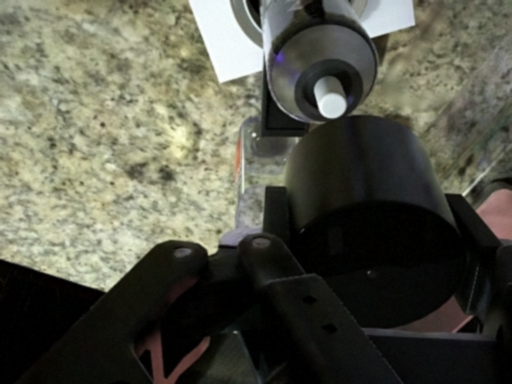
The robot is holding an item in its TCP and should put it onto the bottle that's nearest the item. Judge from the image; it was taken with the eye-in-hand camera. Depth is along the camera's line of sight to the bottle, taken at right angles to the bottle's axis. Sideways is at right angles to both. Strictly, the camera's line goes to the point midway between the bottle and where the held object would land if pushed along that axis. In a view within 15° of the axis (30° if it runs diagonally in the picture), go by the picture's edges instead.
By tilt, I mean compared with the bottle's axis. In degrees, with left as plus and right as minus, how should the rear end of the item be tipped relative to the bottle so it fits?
-4°
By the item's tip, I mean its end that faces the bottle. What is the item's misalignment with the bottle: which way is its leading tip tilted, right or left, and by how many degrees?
Right, 4 degrees
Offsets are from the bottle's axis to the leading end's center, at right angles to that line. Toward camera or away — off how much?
8 mm away from the camera.
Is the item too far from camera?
Yes
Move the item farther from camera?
No
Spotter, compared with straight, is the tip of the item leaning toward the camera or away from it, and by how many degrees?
Away from the camera, 2°
